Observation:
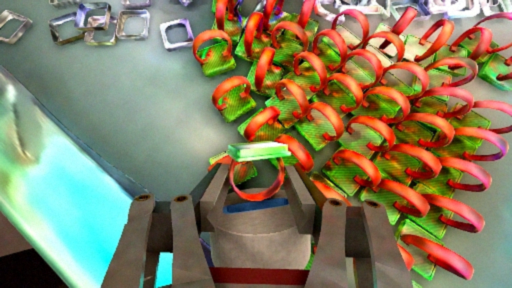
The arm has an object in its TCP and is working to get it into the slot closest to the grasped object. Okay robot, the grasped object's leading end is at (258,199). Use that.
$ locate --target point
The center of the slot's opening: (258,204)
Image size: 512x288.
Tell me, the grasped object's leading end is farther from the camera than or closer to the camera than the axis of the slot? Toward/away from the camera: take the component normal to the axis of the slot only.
farther
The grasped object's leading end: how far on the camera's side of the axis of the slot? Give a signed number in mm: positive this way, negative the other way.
-6.3
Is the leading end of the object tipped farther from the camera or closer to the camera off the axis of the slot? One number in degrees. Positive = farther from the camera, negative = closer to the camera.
1
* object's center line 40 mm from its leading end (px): (256,153)
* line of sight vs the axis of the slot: 65°
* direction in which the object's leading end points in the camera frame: [0.05, 0.99, 0.12]
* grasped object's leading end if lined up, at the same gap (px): (258,202)
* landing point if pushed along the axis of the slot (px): (258,201)
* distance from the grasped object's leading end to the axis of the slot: 6.3 mm
